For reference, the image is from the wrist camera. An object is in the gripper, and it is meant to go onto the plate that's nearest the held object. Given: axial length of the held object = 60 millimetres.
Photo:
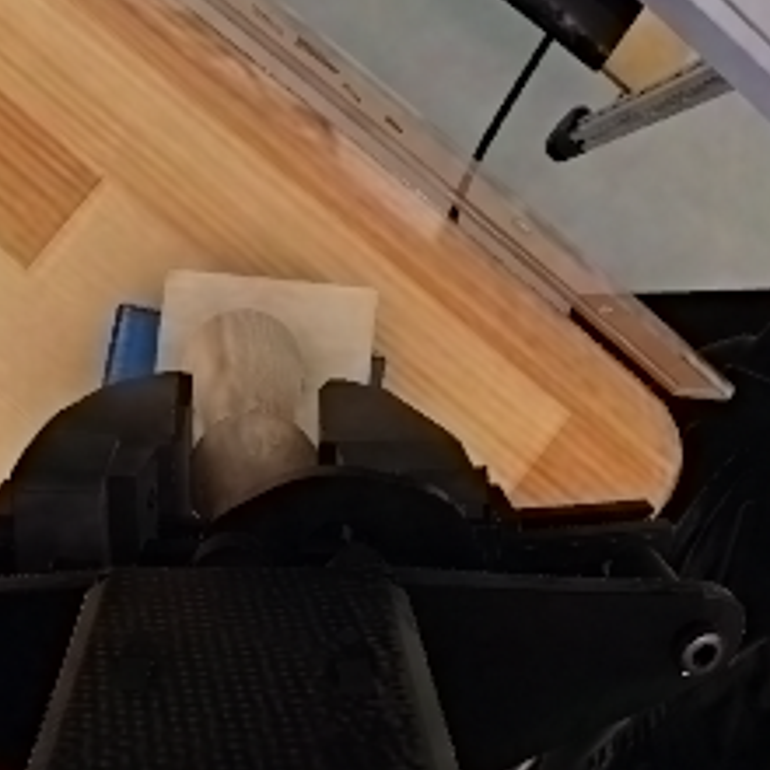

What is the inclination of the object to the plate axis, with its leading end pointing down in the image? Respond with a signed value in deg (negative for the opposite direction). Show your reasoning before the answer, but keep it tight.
Leading end at (242, 366)
50 mm back along its center line: (254, 478)
If it were straight, that would be at (249, 392)
The difference has a component of 87.8 px down in the image
At about 6.81 px/mm, that's 87.8 / 6.81 = 12.9 mm
Its back end leans asin(12.9 / 50) = 15° that way, so its leading end points up in the image
Final answer: -15

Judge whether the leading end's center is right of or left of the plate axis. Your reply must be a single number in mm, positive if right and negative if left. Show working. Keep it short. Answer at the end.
Leading end at (242, 366), plate at (262, 380)
Gap along the axis ≈ 12.7 mm
Pushed straight on, it lands at (241, 362)
Its miss has a component of 20.9 px left
Scale that way ≈ 4.78 px/mm
Offset = 20.9 / 4.78 = 4.4 mm
Final answer: -4.4

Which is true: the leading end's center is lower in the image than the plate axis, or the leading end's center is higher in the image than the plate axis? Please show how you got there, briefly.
Leading end at (242, 366), plate at (262, 380)
Gap along the axis ≈ 12.7 mm
Pushed straight on, it lands at (241, 362)
Its miss has a component of 18.2 px up in the image
Scale that way ≈ 4.74 px/mm
Offset = 18.2 / 4.74 = 3.8 mm
Final answer: higher
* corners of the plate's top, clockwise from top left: (165, 265), (379, 288), (358, 490), (144, 469)
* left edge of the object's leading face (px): (181, 366)
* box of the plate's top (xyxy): [144, 265, 379, 490]
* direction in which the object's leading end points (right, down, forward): [-0.07, -0.16, 0.99]
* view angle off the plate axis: 6 degrees
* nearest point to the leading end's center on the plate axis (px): (265, 385)
